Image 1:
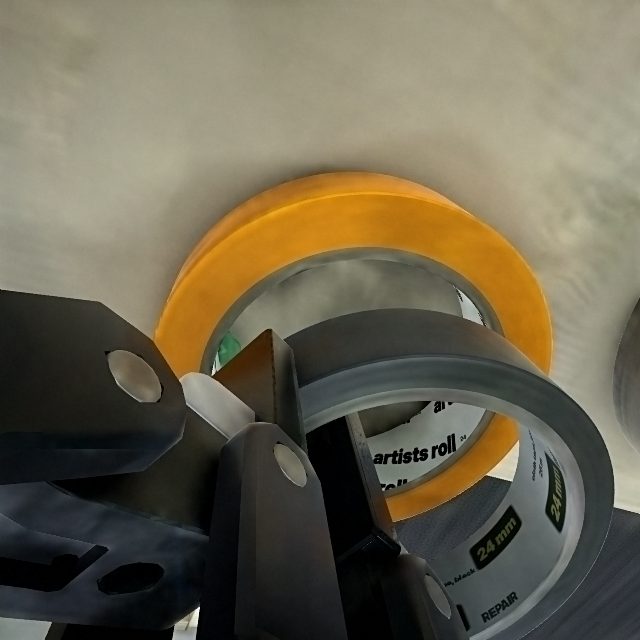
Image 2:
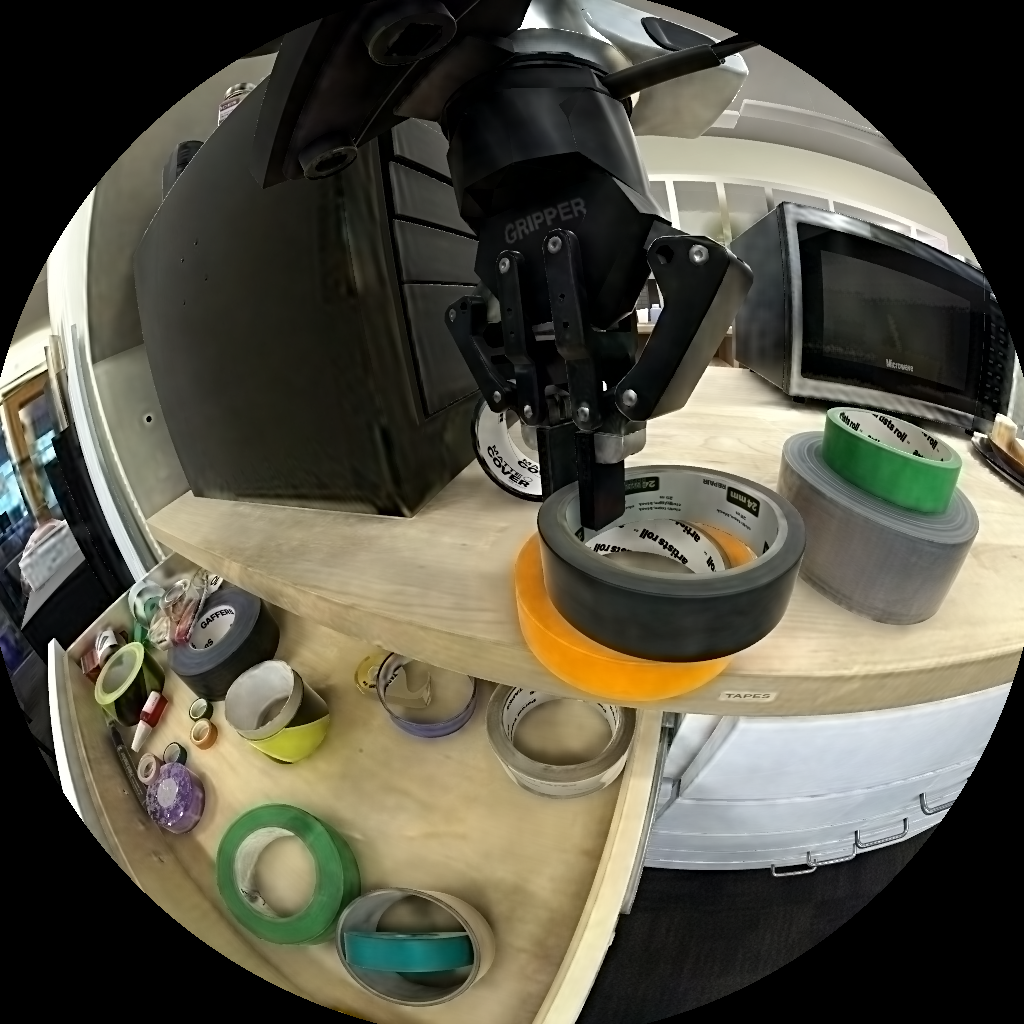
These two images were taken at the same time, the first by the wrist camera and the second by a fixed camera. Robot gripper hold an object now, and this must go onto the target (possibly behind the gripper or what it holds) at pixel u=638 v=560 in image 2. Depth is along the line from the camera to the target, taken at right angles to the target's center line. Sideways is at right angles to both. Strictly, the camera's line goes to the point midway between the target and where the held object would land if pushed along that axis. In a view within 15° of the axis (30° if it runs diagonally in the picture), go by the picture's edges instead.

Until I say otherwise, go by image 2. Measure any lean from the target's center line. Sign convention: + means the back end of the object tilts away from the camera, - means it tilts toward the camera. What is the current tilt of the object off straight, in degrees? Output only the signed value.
+5
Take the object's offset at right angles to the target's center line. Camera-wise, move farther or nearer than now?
Farther
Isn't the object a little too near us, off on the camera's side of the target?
Yes
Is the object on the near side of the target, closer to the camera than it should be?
Yes
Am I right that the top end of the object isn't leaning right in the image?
Yes
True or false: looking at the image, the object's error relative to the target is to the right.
True
